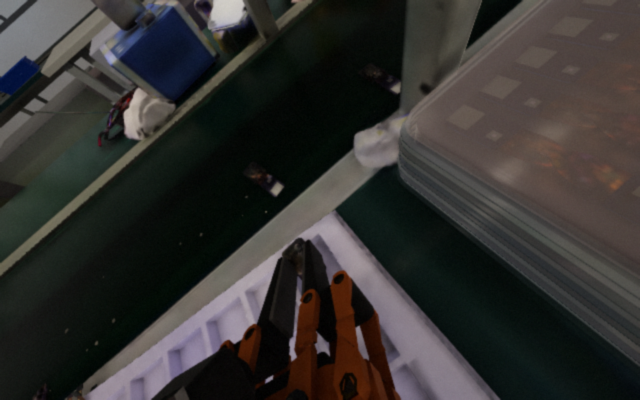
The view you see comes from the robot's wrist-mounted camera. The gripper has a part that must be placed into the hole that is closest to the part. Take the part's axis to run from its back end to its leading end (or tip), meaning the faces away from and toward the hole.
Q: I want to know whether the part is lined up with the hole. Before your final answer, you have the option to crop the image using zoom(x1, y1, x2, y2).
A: zoom(220, 200, 370, 350)
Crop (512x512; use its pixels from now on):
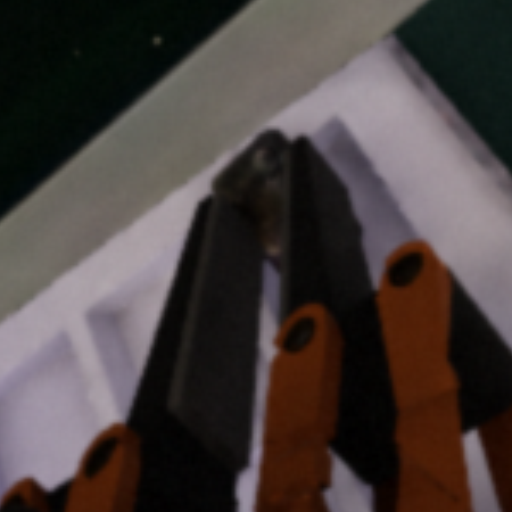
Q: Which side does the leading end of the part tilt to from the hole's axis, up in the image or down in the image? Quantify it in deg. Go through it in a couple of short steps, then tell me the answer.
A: Leading end at (286, 207)
10 mm back along its center line: (277, 217)
If it were straight, that would be at (271, 204)
The difference has a component of 12.1 px down in the image
At about 4.04 px/mm, that's 12.1 / 4.04 = 3.0 mm
Its back end leans asin(3.0 / 10) = 17° that way, so its leading end points up in the image
Answer: 17° up
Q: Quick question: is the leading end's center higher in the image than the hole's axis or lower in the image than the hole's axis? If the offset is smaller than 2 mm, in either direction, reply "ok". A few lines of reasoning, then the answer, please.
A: Leading end at (286, 207), hole at (323, 239)
Gap along the axis ≈ 13.2 mm
Pushed straight in, it lands at (304, 211)
Its miss has a component of 24.0 px up in the image
Scale that way ≈ 3.65 px/mm
Offset = 24.0 / 3.65 = 6.6 mm
Answer: higher
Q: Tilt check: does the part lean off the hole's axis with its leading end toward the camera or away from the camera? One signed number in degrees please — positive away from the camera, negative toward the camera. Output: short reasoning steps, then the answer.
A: Leading end at (286, 207)
10 mm back along its center line: (277, 217)
If it were straight, that would be at (271, 204)
The difference has a component of 7.2 px toward the camera
At about 3.46 px/mm, that's 7.2 / 3.46 = 2.1 mm
Its back end leans asin(2.1 / 10) = 12° that way, so its leading end points away from the camera
Answer: 12
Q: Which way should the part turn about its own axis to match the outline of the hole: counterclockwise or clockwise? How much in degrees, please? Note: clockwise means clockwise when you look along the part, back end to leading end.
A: 4° clockwise
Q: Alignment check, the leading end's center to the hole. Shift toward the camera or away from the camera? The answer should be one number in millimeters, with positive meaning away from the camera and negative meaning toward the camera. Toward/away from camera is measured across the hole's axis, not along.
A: -7.2
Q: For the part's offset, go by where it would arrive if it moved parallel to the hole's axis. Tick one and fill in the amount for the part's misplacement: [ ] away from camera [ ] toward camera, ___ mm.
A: Away from camera, 7.2 mm
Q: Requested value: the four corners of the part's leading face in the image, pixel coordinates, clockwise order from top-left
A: (206, 183), (273, 121), (369, 233), (299, 296)
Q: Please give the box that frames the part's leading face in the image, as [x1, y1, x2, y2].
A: [206, 121, 369, 296]
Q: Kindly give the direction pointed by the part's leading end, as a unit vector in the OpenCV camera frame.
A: [0.16, 0.06, 0.99]
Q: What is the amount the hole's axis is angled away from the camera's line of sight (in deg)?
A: 21
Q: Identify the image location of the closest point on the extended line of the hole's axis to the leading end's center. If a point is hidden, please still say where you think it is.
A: (306, 237)
